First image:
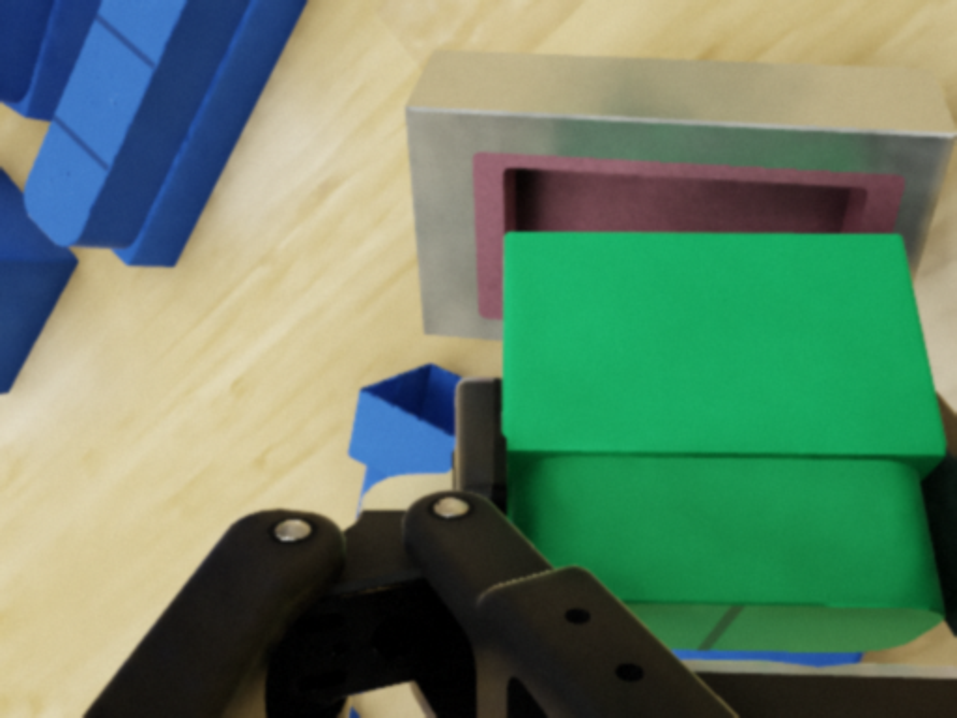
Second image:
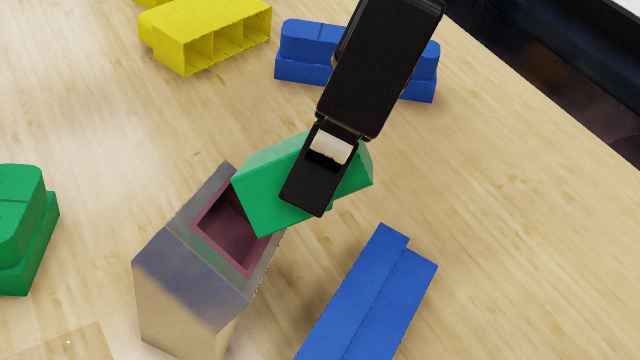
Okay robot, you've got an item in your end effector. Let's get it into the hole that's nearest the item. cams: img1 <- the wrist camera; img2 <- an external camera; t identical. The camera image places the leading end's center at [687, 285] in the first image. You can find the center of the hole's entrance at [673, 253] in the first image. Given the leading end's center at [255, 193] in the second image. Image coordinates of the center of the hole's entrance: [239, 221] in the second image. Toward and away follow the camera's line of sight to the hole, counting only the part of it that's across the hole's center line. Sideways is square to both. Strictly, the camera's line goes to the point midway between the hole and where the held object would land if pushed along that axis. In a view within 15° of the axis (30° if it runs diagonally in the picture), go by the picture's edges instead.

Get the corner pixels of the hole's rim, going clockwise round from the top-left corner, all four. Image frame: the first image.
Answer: [503, 167], [869, 188], [834, 335], [505, 309]

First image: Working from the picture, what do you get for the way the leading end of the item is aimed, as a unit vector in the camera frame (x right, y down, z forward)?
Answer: [0.02, -0.88, 0.47]

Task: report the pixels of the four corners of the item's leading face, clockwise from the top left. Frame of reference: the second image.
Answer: [252, 153], [276, 204], [258, 240], [229, 179]

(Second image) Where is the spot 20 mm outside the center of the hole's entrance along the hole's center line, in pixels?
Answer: [265, 196]

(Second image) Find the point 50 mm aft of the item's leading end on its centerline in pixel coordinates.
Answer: [346, 155]

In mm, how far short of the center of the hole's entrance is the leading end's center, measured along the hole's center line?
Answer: 16 mm

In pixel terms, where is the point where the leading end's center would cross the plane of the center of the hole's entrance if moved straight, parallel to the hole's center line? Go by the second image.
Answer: [234, 213]

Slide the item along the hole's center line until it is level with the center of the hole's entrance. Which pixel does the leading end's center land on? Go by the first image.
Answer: [688, 234]

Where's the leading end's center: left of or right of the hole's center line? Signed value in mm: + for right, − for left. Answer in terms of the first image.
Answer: 3

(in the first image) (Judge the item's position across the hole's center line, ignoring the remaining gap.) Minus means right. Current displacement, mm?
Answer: -3 mm

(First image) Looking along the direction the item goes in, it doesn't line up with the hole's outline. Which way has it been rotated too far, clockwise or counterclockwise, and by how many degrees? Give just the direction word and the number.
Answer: clockwise 3

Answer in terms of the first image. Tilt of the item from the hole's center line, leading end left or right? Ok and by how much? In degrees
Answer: Left, 6 degrees

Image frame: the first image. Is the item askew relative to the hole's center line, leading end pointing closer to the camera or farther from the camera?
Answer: Closer

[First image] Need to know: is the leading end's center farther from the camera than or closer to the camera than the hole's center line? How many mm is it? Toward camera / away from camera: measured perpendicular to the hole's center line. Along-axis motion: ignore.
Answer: Closer, 4 mm

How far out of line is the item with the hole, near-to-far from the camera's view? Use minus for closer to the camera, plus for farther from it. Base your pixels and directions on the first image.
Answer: -4 mm
